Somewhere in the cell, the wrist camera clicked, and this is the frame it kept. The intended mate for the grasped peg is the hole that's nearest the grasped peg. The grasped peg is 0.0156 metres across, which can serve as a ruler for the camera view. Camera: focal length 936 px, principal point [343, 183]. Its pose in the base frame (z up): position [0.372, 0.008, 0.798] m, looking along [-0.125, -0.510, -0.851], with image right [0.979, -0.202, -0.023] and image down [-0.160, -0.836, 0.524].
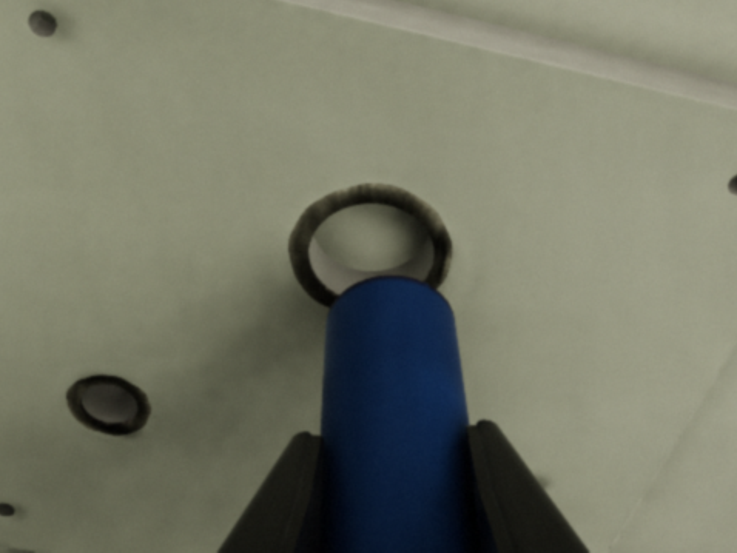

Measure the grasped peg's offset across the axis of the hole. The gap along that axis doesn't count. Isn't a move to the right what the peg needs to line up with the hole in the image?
No
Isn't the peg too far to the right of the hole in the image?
Yes
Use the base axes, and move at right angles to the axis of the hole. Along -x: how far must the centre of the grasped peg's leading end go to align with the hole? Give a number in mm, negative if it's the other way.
3
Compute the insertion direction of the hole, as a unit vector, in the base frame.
[0.00, 0.00, -1.00]
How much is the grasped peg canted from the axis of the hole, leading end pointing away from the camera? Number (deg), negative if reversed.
1
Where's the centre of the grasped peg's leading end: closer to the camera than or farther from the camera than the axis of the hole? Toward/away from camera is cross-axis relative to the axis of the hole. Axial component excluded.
closer
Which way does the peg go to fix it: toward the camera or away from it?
Away from the camera, 2 mm.
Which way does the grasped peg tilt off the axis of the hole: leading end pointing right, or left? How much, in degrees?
left, 1°
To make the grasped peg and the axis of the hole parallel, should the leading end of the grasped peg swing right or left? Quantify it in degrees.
right, 1°
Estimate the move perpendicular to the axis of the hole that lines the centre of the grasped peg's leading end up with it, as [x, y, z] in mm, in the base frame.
[-2.5, -1.3, 0.0]
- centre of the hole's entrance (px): [371, 256]
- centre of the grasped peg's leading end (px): [390, 325]
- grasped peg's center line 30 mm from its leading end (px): [399, 529]
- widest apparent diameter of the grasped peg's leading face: 129 px
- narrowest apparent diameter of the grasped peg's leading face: 101 px
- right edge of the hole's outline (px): [434, 255]
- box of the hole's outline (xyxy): [308, 203, 434, 305]
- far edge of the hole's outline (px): [372, 305]
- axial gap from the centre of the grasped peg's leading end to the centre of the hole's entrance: 16 mm
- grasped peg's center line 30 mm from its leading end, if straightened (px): [396, 533]
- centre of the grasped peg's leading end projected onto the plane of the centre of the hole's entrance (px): [387, 246]
